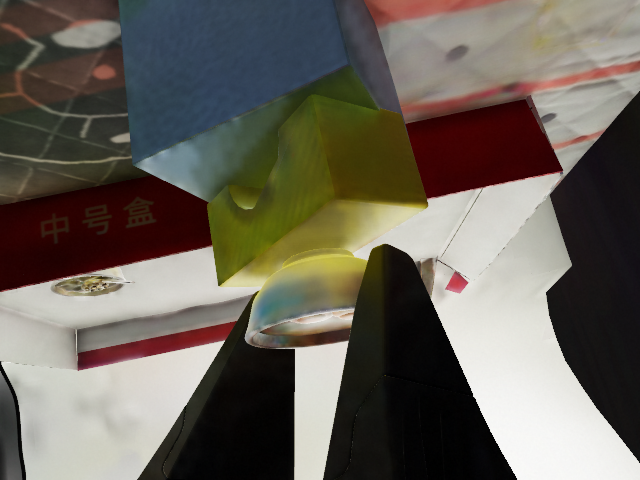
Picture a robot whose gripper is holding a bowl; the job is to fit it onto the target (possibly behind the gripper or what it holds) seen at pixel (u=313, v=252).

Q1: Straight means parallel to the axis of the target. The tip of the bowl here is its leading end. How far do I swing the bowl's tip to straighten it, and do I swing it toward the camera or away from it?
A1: 2°, toward the camera
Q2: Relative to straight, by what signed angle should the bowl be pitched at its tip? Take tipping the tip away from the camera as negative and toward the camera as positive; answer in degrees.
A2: +2°
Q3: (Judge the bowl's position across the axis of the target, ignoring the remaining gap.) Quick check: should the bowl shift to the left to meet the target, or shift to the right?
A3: It should shift to the left.
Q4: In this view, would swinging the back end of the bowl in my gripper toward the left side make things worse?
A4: Yes
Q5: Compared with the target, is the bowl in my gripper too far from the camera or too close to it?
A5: It's too far from the camera.
